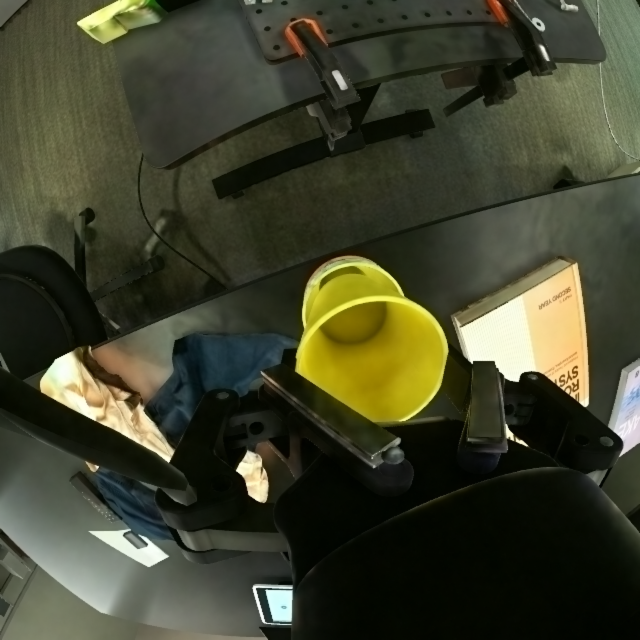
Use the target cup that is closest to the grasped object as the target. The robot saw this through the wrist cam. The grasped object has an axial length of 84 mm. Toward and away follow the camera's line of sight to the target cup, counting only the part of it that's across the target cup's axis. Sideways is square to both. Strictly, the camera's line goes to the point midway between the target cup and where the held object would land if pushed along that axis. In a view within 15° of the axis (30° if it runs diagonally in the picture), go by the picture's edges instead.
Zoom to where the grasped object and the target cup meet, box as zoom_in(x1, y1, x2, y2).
zoom_in(270, 210, 460, 400)
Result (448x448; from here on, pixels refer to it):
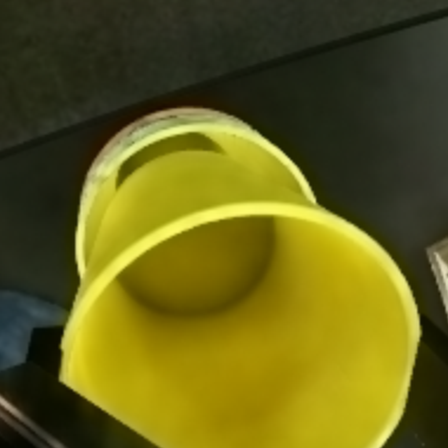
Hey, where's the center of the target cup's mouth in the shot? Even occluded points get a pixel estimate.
(201, 248)
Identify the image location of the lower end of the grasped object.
(190, 236)
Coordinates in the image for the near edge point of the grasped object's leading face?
(158, 156)
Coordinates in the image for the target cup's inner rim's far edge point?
(239, 346)
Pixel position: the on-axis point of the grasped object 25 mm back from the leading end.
(203, 269)
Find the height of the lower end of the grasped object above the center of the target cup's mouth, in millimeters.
3.0
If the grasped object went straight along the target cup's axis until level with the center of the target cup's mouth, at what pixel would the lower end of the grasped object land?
(189, 234)
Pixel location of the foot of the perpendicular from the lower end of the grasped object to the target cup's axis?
(202, 251)
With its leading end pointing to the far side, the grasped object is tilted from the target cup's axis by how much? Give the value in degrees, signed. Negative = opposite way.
-5
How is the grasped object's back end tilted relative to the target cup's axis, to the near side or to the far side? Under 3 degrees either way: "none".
Far side
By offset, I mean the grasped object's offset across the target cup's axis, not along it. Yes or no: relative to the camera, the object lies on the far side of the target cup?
No
